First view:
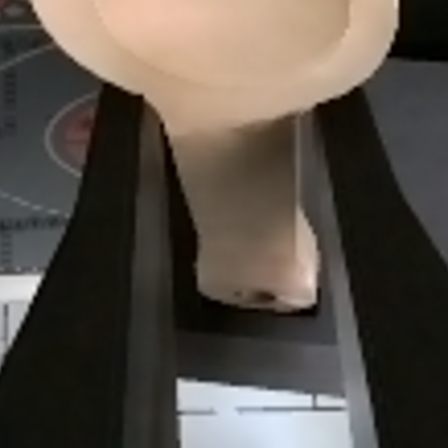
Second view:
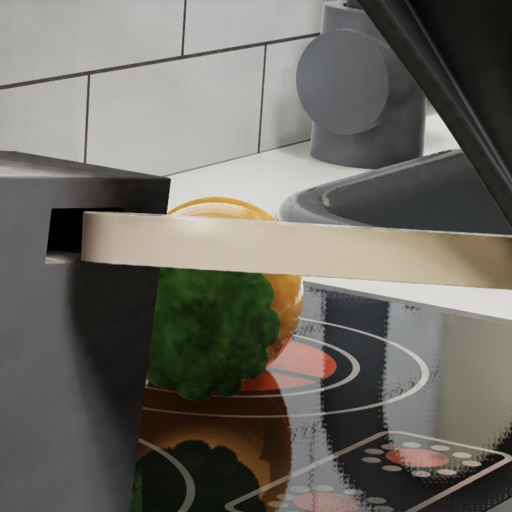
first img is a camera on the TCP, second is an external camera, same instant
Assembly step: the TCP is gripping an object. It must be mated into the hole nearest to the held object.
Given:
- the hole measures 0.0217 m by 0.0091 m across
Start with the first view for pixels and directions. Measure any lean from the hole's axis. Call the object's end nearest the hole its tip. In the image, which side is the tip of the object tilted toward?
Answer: Right
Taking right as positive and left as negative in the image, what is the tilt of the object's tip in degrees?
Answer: 4°
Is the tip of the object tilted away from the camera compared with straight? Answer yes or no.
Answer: yes
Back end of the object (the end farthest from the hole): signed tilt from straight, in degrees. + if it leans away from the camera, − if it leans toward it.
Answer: -6°
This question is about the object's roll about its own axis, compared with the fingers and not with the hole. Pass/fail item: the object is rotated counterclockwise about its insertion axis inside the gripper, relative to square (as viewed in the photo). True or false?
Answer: False
